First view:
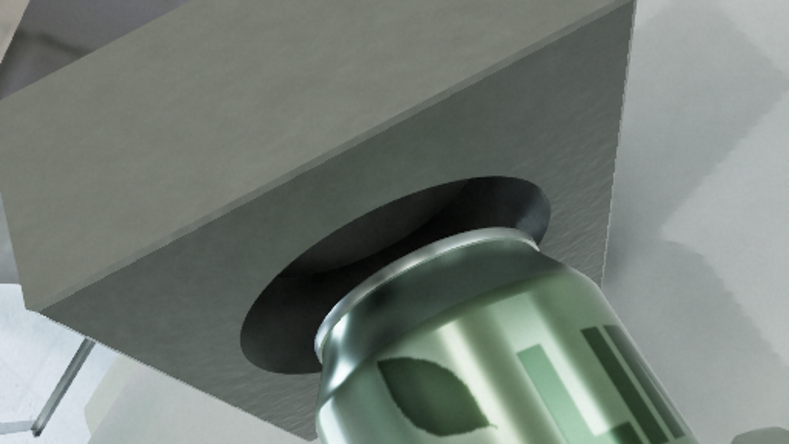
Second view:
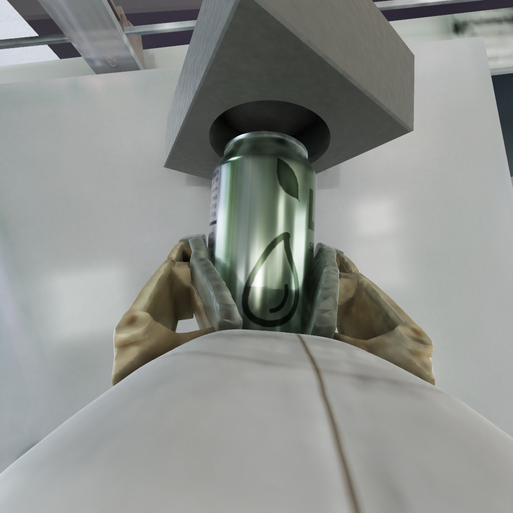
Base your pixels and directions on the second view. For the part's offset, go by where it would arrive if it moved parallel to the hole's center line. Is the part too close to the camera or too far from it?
Too far

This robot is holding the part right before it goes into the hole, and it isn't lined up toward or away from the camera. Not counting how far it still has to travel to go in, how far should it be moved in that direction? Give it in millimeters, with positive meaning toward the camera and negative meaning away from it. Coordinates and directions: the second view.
+8.2 mm

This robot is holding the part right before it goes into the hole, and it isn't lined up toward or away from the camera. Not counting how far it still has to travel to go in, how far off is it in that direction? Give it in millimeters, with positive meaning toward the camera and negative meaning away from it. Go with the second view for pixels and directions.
-8.2 mm

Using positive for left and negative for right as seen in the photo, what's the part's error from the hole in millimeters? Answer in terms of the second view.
+1.6 mm

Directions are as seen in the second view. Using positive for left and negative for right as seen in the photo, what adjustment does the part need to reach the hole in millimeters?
-1.6 mm

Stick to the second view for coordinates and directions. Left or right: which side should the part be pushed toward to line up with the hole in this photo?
right
